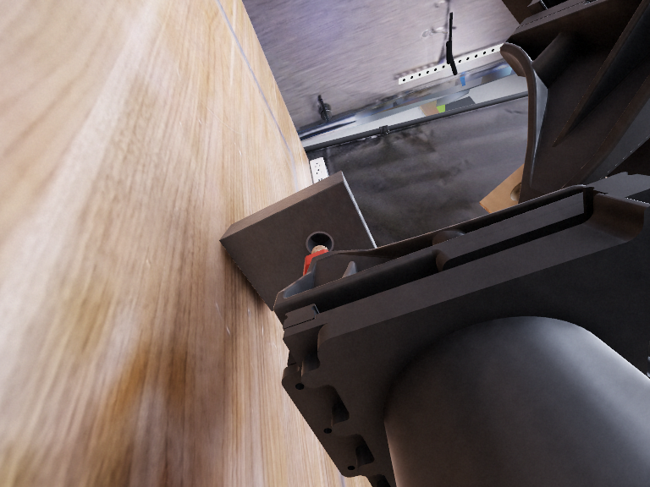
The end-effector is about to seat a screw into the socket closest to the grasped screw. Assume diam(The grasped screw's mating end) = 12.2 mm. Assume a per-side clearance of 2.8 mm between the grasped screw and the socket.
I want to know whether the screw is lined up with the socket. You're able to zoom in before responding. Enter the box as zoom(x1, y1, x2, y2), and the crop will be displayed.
zoom(270, 180, 370, 280)
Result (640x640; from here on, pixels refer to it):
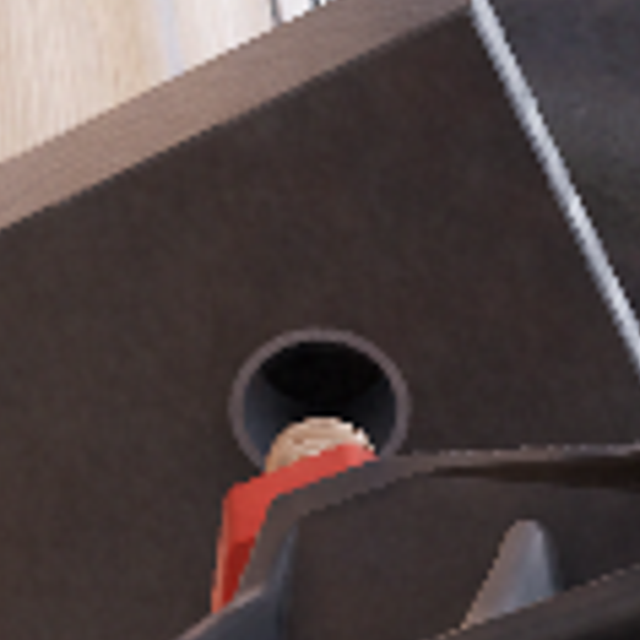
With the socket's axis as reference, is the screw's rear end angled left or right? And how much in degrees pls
Right, 4.3 degrees
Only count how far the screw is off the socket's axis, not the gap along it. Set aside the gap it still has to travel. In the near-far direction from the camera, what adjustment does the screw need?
Move it nearer the camera.
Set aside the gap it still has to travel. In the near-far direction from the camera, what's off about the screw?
It's too far from the camera.
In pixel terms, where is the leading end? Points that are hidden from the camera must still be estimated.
(320, 464)
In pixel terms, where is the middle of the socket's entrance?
(319, 410)
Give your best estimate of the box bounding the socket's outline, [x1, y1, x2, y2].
[242, 340, 397, 478]
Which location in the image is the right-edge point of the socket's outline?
(397, 413)
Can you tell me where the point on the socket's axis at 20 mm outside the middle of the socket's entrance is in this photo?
(316, 497)
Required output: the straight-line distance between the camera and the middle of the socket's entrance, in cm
20.6 cm
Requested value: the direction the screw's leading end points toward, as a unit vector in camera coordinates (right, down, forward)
[-0.08, -0.40, 0.91]
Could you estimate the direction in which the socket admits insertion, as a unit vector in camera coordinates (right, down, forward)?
[0.00, -0.45, 0.89]
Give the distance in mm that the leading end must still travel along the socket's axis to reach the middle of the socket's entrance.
6.9 mm
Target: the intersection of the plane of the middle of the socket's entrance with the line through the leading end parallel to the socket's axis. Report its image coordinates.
(321, 435)
